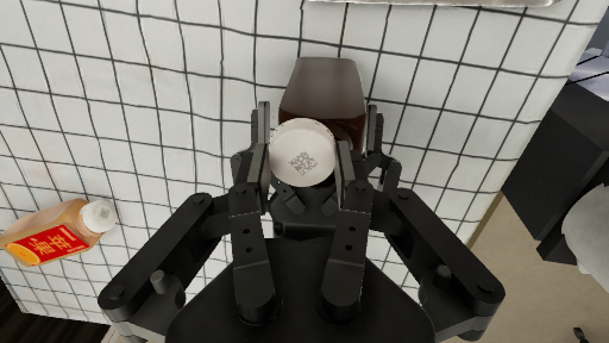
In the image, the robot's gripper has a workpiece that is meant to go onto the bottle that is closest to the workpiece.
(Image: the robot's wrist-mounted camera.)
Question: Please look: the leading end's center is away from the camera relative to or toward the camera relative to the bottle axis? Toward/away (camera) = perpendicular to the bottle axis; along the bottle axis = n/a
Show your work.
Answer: Leading end at (302, 148), bottle at (319, 168)
Gap along the axis ≈ 5.4 mm
Pushed straight on, it lands at (302, 143)
Its miss has a component of 22.9 px toward the camera
Scale that way ≈ 1.4 px/mm
Offset = 22.9 / 1.4 = 16.4 mm
Answer: Toward
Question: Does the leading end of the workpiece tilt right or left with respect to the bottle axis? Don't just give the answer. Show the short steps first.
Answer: Leading end at (302, 148)
10 mm back along its center line: (302, 157)
If it were straight, that would be at (300, 157)
The difference has a component of 1.0 px right
At about 1.8 px/mm, that's 1.0 / 1.8 = 0.6 mm
Its tail end leans asin(0.6 / 10) = 3° that way, so its leading end points left
Answer: Left
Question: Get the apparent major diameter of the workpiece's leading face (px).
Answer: 67 px
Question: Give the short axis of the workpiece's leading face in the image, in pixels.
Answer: 57 px
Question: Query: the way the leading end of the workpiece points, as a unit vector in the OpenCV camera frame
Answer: [0.01, -0.58, 0.81]
